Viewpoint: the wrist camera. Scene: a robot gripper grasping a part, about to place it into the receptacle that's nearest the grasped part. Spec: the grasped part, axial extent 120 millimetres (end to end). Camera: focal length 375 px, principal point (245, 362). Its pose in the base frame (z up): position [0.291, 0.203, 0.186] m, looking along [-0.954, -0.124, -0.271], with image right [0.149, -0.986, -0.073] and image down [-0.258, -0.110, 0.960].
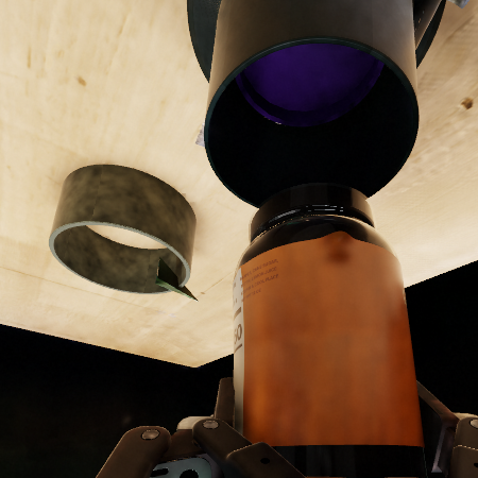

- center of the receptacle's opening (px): (306, 150)
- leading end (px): (309, 227)
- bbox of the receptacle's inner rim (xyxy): [208, 44, 413, 214]
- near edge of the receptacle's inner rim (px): (308, 43)
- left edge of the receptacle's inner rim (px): (210, 155)
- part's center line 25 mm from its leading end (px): (312, 276)
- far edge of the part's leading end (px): (308, 259)
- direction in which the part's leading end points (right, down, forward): [0.00, -0.96, 0.27]
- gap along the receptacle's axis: 12.1 mm
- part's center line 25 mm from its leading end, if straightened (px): (308, 276)
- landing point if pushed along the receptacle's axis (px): (310, 204)
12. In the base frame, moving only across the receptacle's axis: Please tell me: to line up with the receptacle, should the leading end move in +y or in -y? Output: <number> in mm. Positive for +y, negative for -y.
11.1
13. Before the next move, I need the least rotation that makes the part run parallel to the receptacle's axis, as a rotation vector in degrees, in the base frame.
[-4, -1, 0]
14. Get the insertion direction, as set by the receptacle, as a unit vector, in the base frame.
[0.00, 0.00, -1.00]
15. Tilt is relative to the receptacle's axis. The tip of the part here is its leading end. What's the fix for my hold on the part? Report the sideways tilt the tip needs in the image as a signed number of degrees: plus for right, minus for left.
4°
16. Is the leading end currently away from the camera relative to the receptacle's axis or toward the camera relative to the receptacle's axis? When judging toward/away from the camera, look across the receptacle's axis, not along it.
away
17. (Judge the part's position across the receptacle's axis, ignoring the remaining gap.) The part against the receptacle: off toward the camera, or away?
away
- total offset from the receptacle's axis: 31.3 mm
